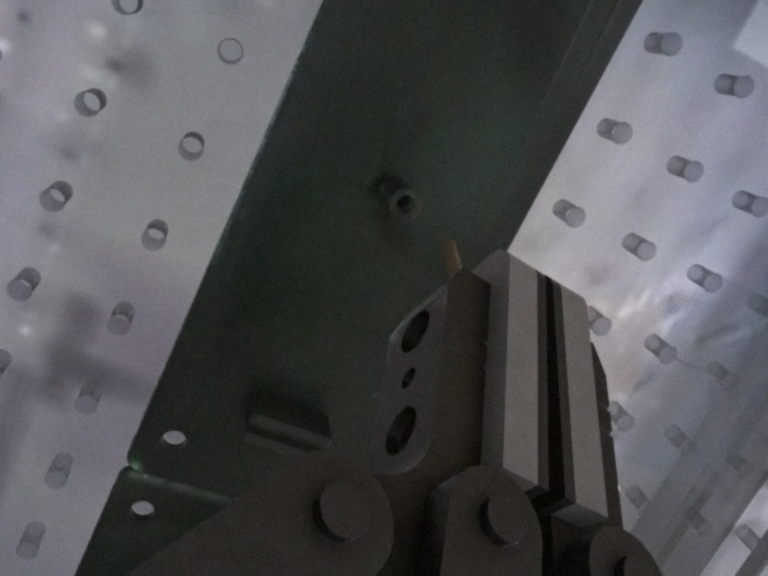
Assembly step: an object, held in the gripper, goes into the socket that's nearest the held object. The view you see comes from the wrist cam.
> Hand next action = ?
Tilt the object's back end 6° to the right and 11° toward the top of the picture, pivoting on its leading end. Move the object 1.6 mm to the left. Then push it straight in.
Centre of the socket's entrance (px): (406, 204)
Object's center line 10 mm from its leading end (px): (455, 270)
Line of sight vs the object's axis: 29°
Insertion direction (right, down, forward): [-0.17, -0.34, 0.92]
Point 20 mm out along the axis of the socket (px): (424, 227)
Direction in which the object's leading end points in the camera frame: [-0.05, -0.52, 0.85]
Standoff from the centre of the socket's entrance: 34.4 mm
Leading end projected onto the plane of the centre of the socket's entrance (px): (412, 202)
